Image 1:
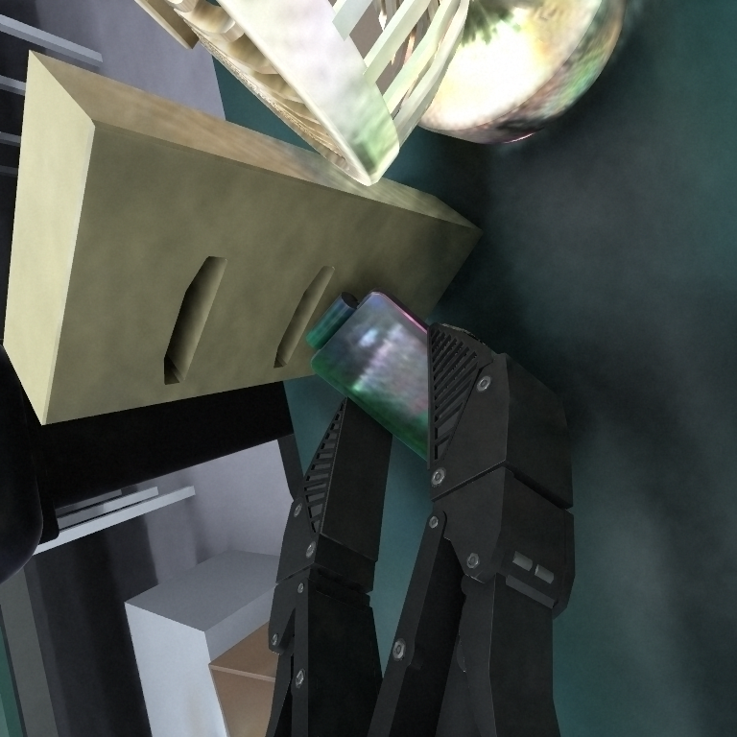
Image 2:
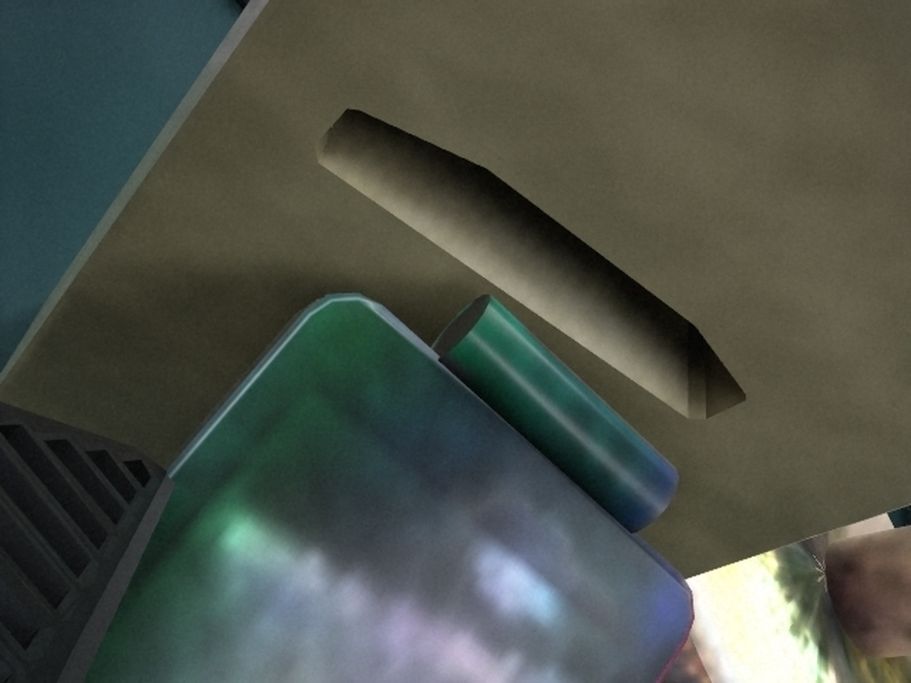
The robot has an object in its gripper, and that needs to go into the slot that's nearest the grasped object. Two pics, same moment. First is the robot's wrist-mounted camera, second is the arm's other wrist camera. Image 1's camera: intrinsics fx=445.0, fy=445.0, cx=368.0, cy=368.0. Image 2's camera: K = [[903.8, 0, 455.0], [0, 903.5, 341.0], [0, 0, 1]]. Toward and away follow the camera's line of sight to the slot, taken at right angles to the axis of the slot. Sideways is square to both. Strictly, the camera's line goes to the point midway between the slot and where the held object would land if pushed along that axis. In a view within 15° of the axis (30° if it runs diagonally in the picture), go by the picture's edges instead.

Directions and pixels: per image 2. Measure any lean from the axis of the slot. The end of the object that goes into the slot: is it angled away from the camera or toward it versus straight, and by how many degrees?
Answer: Toward the camera, 19°
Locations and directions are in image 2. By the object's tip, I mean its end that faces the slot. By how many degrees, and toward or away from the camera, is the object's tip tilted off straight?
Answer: 19 degrees, toward the camera.
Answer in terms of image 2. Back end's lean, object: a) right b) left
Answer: b
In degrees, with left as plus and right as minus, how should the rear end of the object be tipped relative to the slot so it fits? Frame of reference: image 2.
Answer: -29°
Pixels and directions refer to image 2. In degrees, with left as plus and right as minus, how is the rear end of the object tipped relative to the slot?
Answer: +29°
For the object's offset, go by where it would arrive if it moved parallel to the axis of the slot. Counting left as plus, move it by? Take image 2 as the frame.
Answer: 3 mm
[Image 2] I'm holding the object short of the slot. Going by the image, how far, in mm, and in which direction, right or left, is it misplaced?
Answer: 3 mm, right
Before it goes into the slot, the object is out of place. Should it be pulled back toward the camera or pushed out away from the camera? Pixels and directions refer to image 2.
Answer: Pulled back
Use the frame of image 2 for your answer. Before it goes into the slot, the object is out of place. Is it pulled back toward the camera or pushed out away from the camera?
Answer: Pushed out
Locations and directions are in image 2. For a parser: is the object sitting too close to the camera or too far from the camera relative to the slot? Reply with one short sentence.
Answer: It is too far from the camera.
